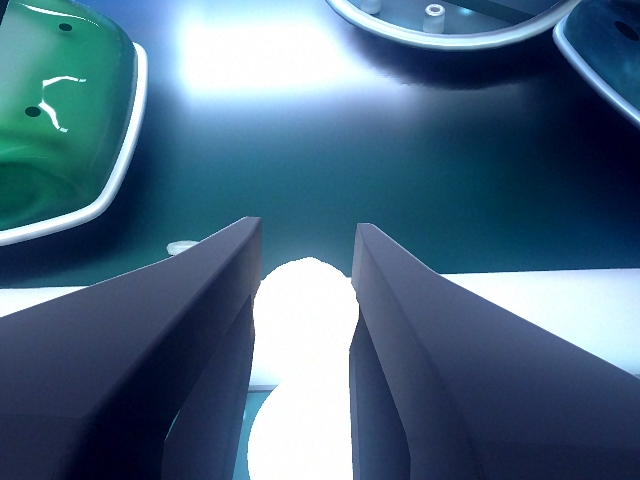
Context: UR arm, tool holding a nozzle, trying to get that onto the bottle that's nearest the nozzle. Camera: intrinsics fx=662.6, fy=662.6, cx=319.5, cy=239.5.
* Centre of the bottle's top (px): (347, 398)
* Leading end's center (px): (303, 335)
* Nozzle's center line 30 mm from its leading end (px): (302, 283)
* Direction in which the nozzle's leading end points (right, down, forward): [-0.02, 0.37, 0.93]
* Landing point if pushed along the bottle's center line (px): (309, 382)
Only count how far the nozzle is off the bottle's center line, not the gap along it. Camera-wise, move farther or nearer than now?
Nearer
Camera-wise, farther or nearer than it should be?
Farther
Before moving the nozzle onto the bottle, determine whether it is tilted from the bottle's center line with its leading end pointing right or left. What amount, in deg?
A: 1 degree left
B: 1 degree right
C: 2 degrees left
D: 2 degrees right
C
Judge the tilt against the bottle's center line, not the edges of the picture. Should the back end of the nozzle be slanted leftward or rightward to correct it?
It should be slanted leftward.
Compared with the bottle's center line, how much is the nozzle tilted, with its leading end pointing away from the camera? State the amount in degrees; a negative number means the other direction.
+17
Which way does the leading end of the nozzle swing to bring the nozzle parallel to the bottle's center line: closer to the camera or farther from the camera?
Closer
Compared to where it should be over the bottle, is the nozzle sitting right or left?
left
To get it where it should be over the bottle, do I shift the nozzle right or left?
right
